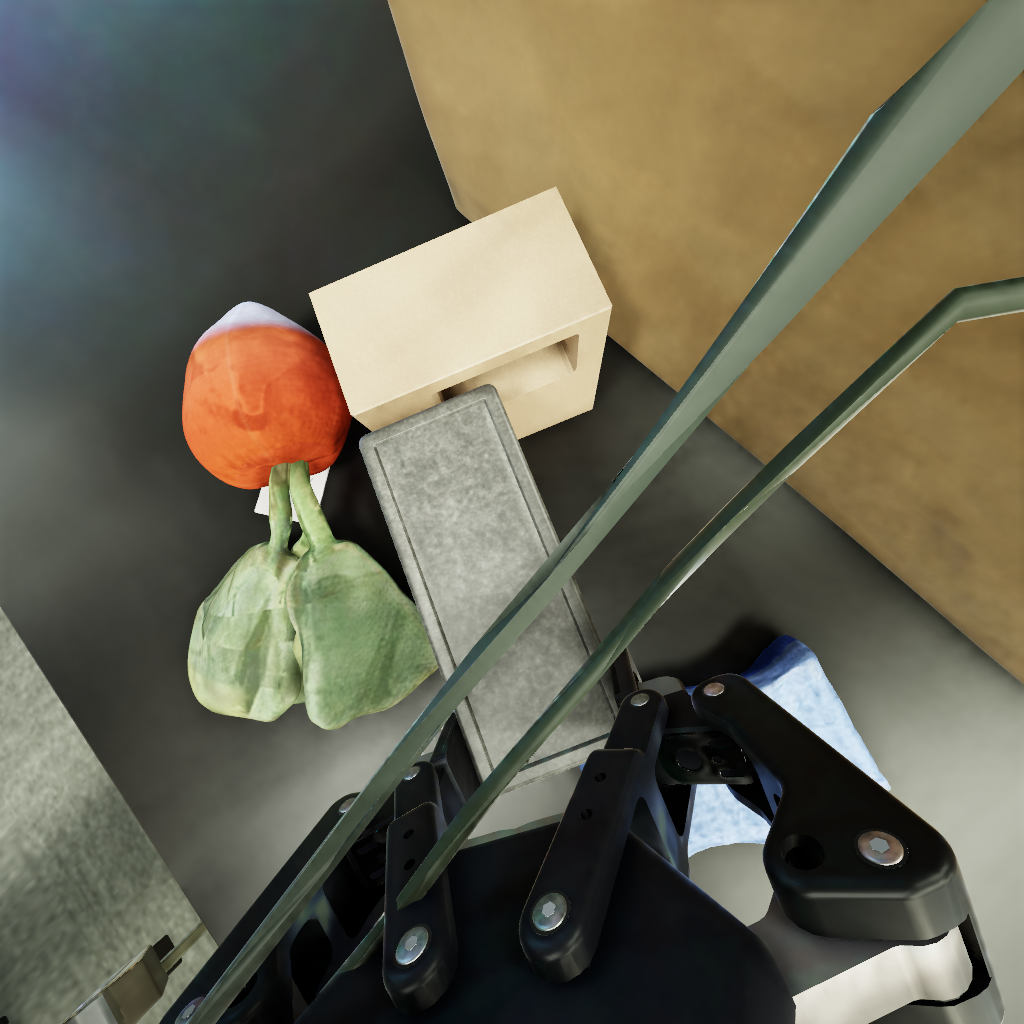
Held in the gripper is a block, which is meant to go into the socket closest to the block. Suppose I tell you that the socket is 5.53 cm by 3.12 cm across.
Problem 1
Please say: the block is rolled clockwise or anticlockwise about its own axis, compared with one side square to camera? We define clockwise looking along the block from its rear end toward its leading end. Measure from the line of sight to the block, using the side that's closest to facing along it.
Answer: anticlockwise

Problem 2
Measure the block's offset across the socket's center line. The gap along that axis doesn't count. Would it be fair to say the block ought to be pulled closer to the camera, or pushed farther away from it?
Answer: pulled

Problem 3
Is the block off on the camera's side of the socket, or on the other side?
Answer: the other side

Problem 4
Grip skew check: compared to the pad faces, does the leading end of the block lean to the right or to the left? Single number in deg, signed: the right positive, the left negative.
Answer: -1

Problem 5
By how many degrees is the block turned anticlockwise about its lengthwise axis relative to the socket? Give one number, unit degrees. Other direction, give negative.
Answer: 0

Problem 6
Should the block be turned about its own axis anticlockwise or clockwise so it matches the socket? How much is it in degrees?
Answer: 0 degrees

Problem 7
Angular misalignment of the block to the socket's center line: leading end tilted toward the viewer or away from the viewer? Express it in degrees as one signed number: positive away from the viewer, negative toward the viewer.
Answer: -2

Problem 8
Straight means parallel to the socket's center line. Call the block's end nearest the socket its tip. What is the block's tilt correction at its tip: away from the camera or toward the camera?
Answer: The tip needs 2° away from the camera.

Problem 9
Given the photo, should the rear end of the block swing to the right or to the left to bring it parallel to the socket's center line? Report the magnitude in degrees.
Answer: 0 degrees

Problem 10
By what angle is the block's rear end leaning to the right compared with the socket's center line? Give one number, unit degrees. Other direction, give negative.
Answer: 0
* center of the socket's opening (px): [509, 382]
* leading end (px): [433, 420]
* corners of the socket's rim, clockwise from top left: [430, 395], [579, 332], [576, 372], [450, 424]
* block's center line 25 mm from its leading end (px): [456, 480]
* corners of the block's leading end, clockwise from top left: [356, 436], [491, 379], [500, 407], [384, 455]
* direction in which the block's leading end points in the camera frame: [-0.37, -0.92, 0.14]
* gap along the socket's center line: 0.16 cm
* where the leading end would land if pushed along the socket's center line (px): [432, 417]
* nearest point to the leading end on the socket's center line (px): [510, 386]
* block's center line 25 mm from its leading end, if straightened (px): [455, 480]
